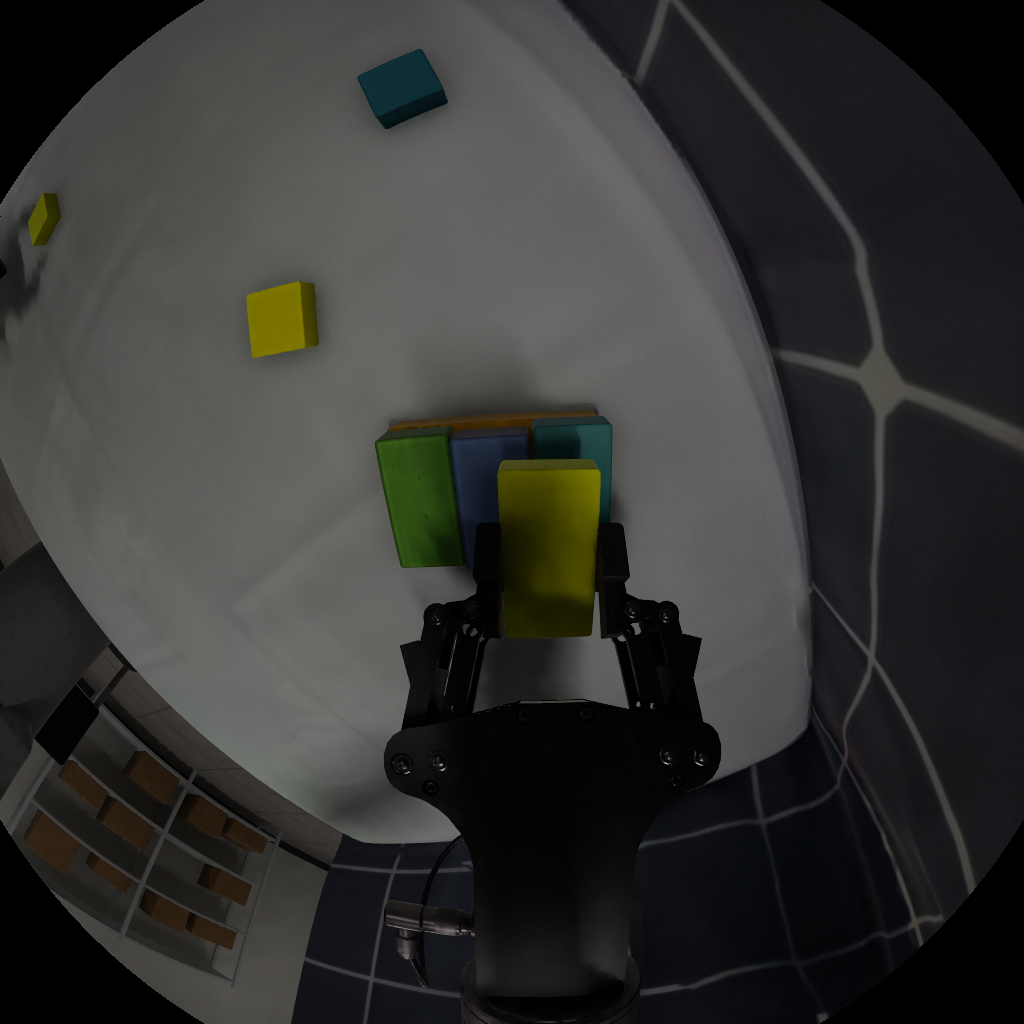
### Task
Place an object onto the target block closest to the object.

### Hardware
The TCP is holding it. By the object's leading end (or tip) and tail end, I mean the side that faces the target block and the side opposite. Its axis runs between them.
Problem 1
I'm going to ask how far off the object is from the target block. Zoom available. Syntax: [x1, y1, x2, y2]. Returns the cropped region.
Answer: [380, 330, 710, 660]
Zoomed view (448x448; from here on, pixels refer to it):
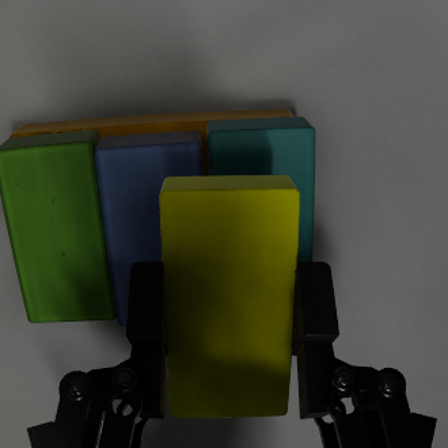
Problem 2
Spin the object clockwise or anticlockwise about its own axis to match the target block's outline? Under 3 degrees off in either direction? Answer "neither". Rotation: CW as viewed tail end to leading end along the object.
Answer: neither
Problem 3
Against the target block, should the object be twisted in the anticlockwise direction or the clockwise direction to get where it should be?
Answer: anticlockwise
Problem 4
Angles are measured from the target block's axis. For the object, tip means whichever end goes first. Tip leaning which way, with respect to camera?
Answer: Away from the camera.
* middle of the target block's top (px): (156, 241)
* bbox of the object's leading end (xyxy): [163, 174, 290, 388]
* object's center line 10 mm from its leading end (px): (229, 307)
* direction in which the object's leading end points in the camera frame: [0.04, -0.34, 0.94]
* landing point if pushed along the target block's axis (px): (222, 243)
